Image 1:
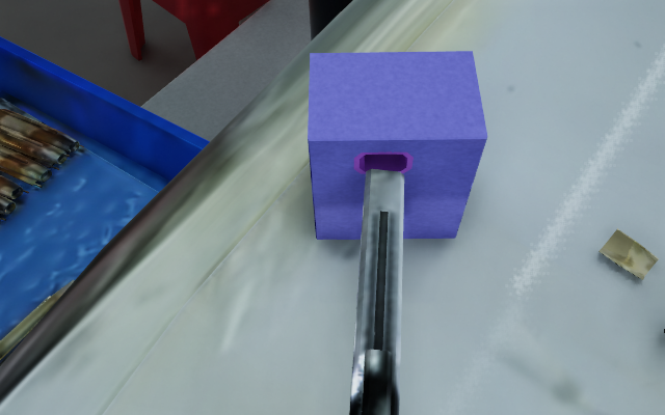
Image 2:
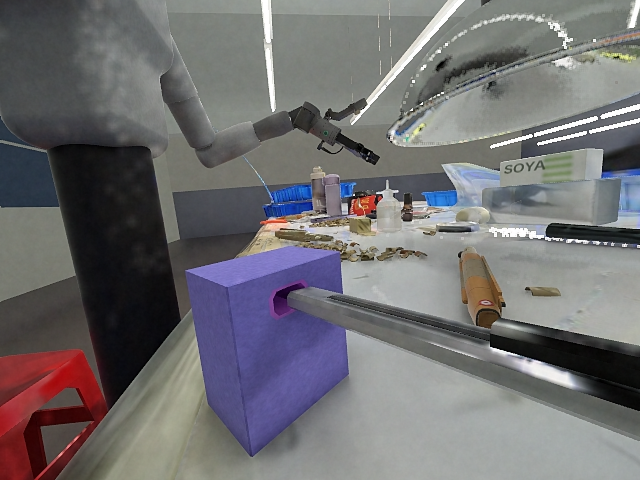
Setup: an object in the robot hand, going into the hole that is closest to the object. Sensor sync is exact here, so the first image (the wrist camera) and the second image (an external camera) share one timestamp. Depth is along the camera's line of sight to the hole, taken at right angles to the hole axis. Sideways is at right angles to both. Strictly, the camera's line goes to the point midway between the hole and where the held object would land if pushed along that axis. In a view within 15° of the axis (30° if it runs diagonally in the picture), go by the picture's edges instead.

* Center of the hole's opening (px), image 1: (383, 163)
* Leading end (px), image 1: (384, 176)
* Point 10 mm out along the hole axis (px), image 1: (385, 194)
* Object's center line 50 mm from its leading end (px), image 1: (376, 358)
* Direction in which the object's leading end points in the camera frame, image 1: [0.09, -0.81, 0.58]
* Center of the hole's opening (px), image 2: (290, 298)
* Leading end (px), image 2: (301, 297)
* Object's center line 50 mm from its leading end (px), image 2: (494, 355)
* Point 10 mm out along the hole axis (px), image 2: (311, 305)
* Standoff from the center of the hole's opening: 5.5 mm
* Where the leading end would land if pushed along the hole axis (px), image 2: (289, 293)
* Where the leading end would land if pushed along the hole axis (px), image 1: (383, 159)
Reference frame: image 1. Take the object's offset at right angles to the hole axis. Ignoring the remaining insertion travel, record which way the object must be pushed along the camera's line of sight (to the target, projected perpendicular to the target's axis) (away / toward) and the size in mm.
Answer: Away, 1.6 mm
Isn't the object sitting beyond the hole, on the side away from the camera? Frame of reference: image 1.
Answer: No
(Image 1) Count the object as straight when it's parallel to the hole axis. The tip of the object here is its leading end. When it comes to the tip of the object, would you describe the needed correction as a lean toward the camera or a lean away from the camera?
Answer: Toward
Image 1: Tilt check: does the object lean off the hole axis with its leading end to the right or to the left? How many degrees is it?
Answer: Right, 5°
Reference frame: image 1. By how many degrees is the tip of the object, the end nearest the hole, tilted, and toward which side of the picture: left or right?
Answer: 5° to the right
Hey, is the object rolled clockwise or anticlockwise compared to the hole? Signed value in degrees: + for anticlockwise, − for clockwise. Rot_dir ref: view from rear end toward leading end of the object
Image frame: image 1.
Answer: -5
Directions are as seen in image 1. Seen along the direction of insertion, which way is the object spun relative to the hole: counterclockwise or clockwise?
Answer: It's spun clockwise.
